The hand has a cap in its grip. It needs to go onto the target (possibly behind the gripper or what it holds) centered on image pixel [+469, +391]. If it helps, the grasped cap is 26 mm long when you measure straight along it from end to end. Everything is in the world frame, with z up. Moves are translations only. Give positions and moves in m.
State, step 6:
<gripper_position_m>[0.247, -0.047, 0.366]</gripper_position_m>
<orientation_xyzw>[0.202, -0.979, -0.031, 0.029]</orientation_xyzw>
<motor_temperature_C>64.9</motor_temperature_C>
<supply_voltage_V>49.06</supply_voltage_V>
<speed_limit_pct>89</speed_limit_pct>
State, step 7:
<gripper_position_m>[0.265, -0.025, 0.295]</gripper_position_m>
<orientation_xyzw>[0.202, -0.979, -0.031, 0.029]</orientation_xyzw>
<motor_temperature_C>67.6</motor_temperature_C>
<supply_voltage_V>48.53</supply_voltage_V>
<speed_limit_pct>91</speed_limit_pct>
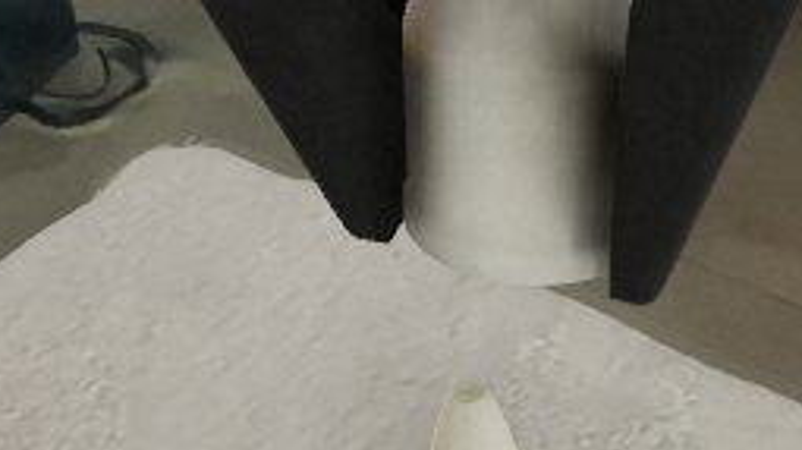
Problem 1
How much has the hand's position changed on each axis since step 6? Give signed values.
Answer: [0.018, 0.022, -0.071]

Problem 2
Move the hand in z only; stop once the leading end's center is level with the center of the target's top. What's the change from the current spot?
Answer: [0.000, 0.000, -0.012]

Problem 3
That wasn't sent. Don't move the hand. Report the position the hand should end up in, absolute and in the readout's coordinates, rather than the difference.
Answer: [0.265, -0.025, 0.295]
